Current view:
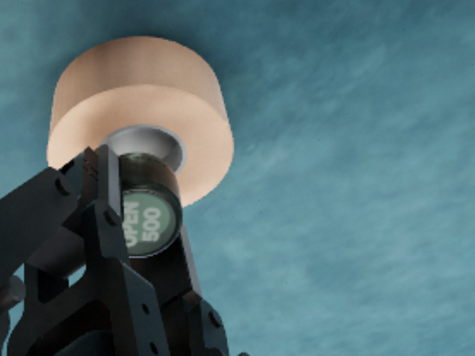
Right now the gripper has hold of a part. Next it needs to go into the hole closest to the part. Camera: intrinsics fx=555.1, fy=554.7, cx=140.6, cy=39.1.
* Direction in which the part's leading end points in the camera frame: [-0.06, -0.33, 0.94]
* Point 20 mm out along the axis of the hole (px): [144, 201]
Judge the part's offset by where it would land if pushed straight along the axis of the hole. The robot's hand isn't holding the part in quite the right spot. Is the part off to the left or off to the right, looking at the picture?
It's off to the left.
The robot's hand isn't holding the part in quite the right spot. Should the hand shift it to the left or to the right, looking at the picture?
It should shift it to the right.
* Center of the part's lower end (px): [135, 188]
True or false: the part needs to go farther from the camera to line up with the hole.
True
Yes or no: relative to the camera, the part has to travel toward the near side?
No
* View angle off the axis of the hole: 47°
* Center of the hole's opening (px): [141, 157]
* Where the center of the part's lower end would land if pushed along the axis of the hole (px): [133, 154]
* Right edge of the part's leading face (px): [177, 185]
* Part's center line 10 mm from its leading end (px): [137, 206]
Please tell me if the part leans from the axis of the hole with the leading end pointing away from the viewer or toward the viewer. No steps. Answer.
Away
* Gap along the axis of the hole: 16.0 mm
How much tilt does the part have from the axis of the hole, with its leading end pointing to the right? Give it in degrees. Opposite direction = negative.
-1
